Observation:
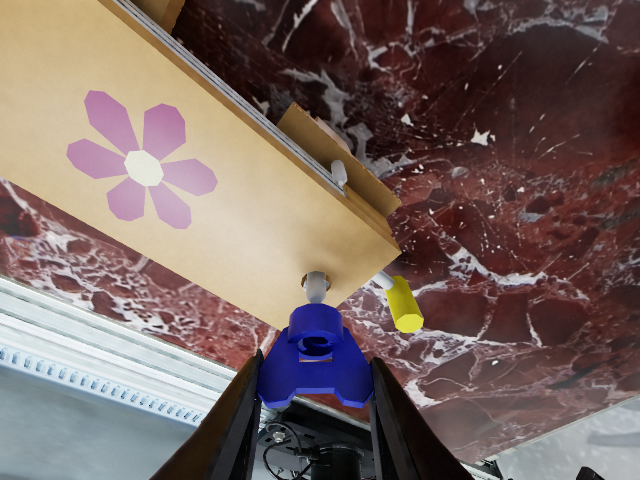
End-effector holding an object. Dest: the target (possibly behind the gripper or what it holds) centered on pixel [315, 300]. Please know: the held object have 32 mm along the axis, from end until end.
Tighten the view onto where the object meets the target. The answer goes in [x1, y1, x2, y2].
[220, 250, 370, 400]
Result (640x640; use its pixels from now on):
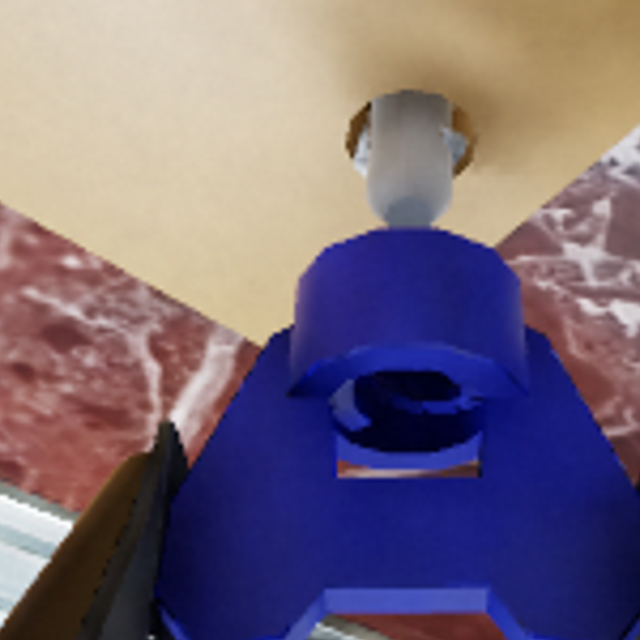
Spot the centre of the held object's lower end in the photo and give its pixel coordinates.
[408, 292]
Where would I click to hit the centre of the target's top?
[409, 215]
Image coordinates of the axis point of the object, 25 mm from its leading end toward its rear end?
[407, 566]
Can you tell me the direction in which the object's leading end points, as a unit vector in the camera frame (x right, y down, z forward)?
[-0.01, -0.63, 0.78]
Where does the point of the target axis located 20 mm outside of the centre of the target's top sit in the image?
[406, 378]
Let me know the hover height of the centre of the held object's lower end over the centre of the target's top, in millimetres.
9 mm
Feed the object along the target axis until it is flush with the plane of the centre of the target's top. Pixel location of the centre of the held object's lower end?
[409, 228]
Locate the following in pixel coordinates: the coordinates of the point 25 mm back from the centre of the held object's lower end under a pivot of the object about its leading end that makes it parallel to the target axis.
[405, 541]
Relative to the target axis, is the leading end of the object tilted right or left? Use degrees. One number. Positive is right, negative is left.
0
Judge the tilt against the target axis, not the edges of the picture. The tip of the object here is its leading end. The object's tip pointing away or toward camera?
toward
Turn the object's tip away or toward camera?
away
